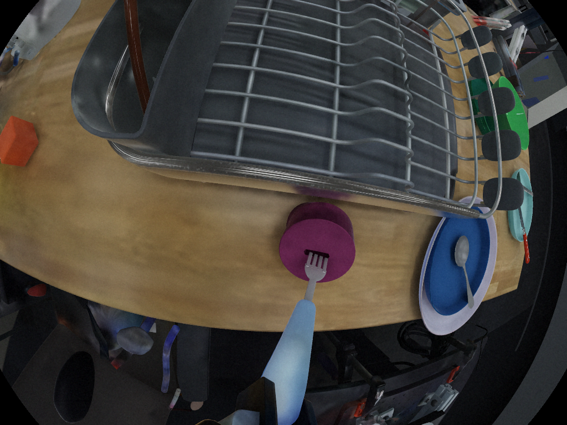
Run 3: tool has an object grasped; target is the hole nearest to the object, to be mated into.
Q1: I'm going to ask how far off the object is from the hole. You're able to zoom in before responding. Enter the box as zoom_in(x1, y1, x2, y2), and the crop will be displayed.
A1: zoom_in(260, 220, 360, 320)
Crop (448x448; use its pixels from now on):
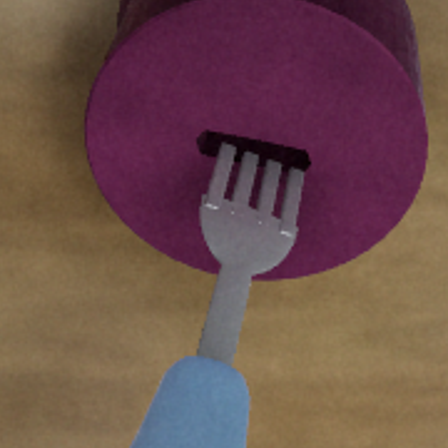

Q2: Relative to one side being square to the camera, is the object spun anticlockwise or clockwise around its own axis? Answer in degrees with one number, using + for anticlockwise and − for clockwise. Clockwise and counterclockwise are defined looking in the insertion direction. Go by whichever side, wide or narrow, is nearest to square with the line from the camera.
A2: -10

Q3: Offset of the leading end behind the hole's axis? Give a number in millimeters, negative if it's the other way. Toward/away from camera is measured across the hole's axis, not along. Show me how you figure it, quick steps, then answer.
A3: Leading end at [262, 158], hole at [253, 152]
Gap along the axis ≈ 0.8 mm
Pushed straight in, it lands at [263, 155]
Its miss has a component of 2.2 px away from the viewer
Scale that way ≈ 4.15 px/mm
Offset = 2.2 / 4.15 = 0.5 mm
So: 0.5

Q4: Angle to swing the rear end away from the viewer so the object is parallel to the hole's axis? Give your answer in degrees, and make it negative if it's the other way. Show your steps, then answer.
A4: If it were straight, the object would be seen about 35° from end-on
It's seen about 38° from end-on
Its rear end leans 38 - 35 = 3° away from the viewer, so its leading end points toward the viewer
So: -3

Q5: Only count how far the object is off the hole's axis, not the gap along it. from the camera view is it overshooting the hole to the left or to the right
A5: to the right

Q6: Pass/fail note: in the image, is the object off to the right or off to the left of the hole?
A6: Off to the right
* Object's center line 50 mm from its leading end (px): [219, 345]
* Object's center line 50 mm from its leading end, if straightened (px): [234, 337]
